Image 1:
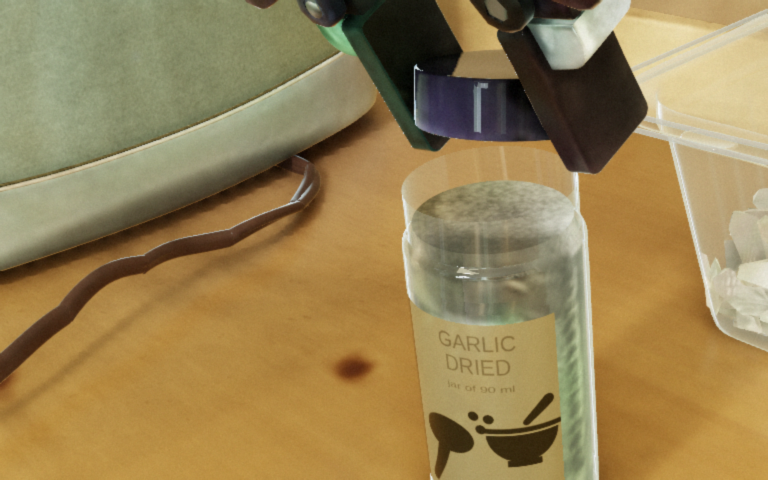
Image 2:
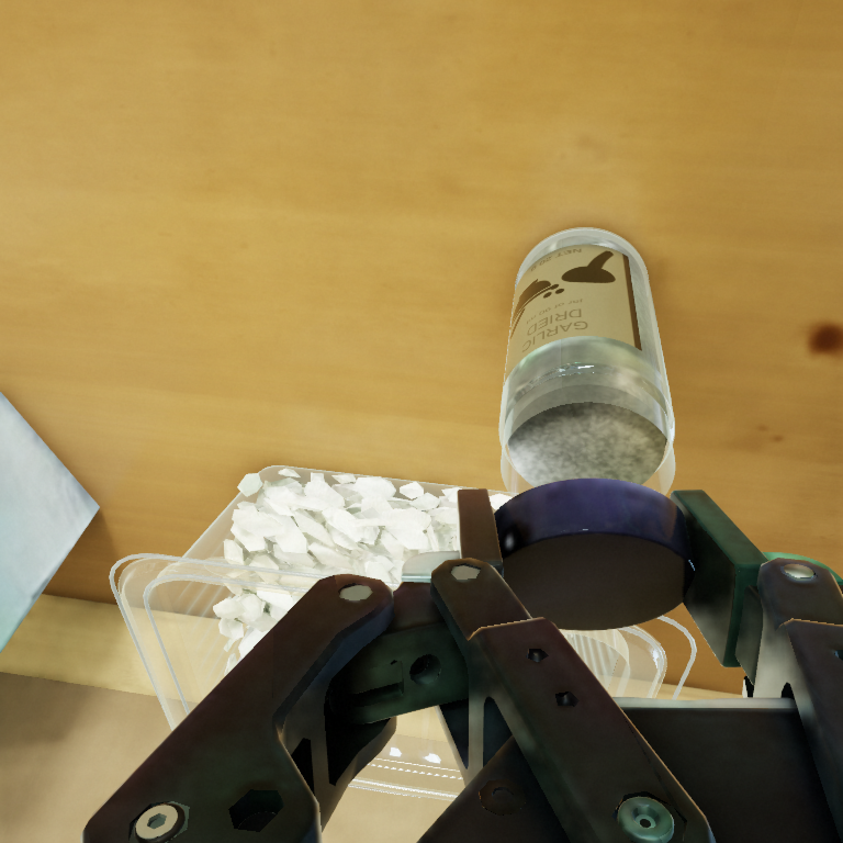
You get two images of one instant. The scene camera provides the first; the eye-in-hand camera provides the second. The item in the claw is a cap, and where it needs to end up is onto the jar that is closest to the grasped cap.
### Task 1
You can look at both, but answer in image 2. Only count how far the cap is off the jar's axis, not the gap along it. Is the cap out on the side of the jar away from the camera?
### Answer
Yes
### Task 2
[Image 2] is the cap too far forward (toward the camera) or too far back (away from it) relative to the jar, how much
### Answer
too far back, 10.1 mm
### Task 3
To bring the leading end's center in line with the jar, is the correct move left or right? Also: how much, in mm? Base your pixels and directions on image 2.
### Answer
right, 0.8 mm
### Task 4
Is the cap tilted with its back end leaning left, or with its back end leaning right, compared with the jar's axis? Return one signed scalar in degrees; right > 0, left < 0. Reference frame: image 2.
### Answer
3.3
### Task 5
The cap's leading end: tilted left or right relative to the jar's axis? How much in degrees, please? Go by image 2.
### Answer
left, 3.3°
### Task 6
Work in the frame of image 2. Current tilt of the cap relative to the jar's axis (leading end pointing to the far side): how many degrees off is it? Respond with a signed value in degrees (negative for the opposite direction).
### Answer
-11.1
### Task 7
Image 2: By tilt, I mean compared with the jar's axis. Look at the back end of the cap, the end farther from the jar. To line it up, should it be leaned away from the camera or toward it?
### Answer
Toward it
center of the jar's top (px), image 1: (492,215)
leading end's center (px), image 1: (514,120)
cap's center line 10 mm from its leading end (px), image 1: (514,76)
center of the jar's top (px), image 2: (585,447)
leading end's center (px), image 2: (584,535)
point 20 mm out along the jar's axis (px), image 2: (587,506)
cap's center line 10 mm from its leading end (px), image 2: (587,574)
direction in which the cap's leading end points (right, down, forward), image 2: [0.07, -0.76, 0.65]
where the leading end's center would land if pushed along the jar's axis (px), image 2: (582,478)
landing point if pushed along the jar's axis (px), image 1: (520,198)
